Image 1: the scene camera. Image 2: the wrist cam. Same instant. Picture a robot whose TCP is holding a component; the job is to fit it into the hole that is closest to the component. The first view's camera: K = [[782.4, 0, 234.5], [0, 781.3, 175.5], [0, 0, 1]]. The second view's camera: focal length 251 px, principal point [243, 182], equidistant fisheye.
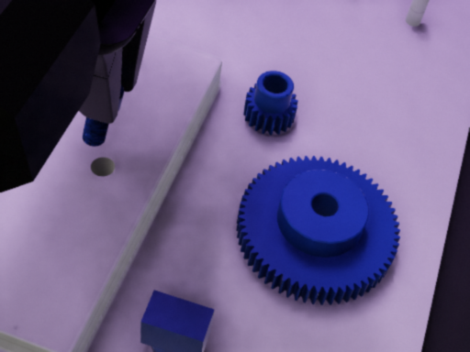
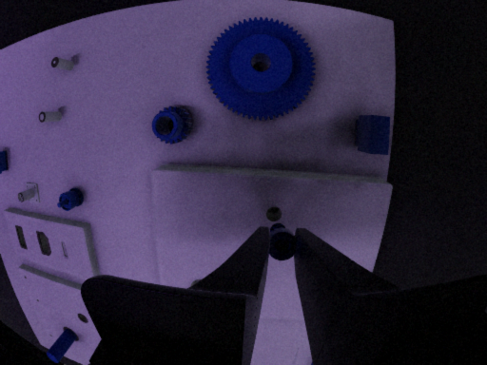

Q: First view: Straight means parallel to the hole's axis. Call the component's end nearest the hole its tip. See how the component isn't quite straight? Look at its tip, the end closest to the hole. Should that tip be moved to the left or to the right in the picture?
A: Right
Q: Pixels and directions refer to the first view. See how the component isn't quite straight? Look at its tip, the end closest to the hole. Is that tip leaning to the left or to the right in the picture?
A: Left
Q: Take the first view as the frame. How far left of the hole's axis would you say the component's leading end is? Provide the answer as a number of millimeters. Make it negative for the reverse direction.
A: 3
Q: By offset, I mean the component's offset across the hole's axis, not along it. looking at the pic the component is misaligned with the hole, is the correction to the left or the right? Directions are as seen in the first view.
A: to the right
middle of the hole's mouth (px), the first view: [102, 166]
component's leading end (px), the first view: [93, 137]
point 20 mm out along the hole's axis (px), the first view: [101, 133]
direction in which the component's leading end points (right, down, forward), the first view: [-0.28, 0.56, 0.78]
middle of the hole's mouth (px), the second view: [274, 214]
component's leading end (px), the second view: [277, 230]
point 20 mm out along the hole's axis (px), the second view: [276, 227]
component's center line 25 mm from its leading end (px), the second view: [281, 244]
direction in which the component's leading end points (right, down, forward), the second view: [0.08, -0.06, 1.00]
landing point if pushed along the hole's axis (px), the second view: [275, 218]
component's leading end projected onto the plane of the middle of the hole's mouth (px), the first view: [95, 166]
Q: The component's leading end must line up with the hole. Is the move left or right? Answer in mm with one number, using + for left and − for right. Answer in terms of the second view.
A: 0
